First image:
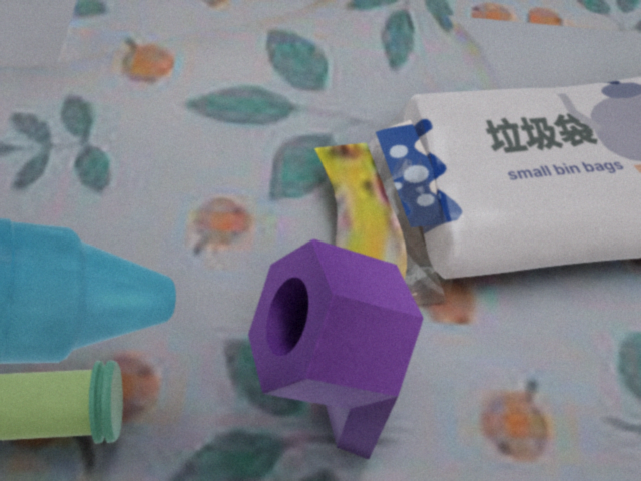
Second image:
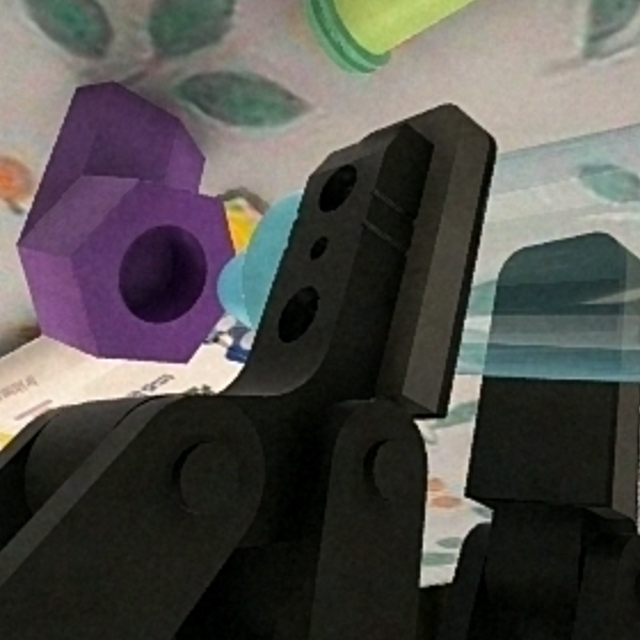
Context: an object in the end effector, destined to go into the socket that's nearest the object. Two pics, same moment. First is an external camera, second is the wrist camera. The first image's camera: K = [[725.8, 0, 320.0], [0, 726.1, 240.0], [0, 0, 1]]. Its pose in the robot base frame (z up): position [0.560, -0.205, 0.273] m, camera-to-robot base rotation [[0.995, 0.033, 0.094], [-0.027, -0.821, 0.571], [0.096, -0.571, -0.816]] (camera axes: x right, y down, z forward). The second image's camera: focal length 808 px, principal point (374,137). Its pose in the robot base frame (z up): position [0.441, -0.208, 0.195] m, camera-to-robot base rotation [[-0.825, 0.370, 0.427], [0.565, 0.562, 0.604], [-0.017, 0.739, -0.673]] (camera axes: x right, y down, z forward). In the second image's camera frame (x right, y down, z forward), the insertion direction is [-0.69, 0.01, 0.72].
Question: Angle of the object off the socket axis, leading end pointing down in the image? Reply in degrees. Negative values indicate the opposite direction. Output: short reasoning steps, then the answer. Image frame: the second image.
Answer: Leading end at (241,287)
50 mm back along its center line: (420,271)
If it were straight, that would be at (432,330)
The difference has a component of 54.4 px up in the image
At about 6.82 px/mm, that's 54.4 / 6.82 = 8.0 mm
Its tail end leans asin(8.0 / 50) = 9° that way, so its leading end points down in the image
So: +9

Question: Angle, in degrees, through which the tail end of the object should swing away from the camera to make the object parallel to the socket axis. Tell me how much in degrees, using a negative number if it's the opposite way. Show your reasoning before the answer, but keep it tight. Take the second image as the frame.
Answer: If it were straight, the object would be seen about 36° from end-on
It's seen about 32° from end-on
Its tail end leans 36 - 32 = 4° towards the camera, so its leading end points away from the camera
So: +4

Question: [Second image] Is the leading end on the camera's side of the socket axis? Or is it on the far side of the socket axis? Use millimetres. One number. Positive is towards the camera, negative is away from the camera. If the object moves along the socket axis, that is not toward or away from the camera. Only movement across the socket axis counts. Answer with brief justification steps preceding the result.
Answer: The second image: leading end at (241,287), socket at (164,273)
The first image: leading end at (170,299), socket at (286,316)
Let g be the gap along the axis, d the offset away from the second image's camera, and s the offset downward in the second image
s ≈ -0.7 mm
In the second image it looks 14.7 mm out along the axis: 0.51 g + 0.86 d = 14.7
In the first image it looks 29.5 mm out along the axis: 0.88 g + 0.36 d - 0.32 s = 29.5
Solving: g = 34.7 mm, d = -3.5 mm
So: +3.5
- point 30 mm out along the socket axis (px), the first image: (187,292)
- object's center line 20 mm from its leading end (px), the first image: (88,295)
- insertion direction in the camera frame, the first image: [0.83, 0.26, 0.49]
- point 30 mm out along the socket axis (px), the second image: (239,291)
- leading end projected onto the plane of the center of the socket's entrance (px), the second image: (153,267)
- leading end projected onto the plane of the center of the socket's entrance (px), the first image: (287,326)
